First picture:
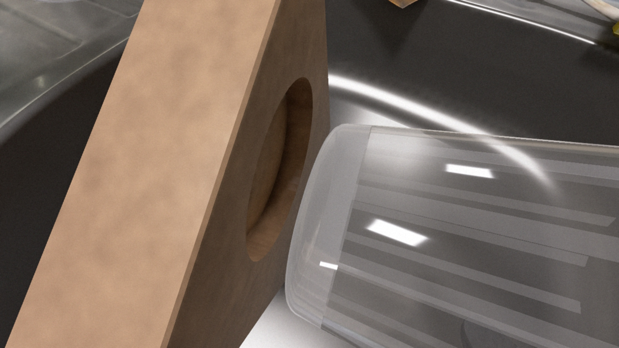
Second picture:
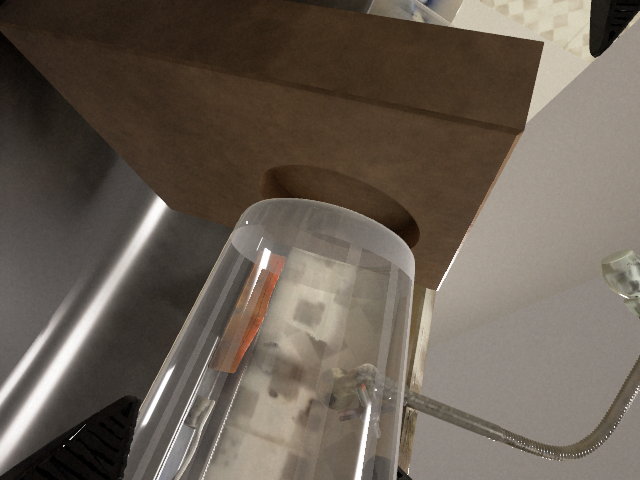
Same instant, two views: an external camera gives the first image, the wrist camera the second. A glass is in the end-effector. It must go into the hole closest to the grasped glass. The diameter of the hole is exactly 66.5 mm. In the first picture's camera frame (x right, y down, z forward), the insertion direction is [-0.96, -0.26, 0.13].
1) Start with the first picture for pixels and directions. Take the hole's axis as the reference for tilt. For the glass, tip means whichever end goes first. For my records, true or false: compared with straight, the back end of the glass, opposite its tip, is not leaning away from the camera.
True
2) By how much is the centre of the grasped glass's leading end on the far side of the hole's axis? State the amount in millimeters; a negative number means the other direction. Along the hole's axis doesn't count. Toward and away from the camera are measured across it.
-3
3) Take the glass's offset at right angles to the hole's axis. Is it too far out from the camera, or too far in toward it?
Too far in toward the camera, 3 mm.
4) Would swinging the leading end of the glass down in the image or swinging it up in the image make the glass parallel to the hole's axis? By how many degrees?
Up, 1°
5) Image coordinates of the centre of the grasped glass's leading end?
(315, 211)
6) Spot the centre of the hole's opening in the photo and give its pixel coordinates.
(287, 171)
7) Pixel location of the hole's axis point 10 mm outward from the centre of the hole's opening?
(312, 178)
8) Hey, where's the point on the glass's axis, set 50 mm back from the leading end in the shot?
(470, 255)
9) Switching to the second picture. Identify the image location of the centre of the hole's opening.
(336, 215)
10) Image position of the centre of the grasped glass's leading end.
(328, 237)
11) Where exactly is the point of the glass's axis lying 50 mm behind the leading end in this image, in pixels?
(287, 378)
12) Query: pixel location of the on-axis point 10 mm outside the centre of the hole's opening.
(328, 237)
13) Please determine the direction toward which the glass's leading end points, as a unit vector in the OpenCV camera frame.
[0.27, -0.90, 0.34]
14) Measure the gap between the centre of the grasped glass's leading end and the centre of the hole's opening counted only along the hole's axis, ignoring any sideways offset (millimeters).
14 mm
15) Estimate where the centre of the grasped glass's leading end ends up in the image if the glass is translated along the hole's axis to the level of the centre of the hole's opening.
(341, 203)
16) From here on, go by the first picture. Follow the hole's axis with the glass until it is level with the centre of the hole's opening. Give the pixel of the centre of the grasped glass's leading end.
(276, 200)
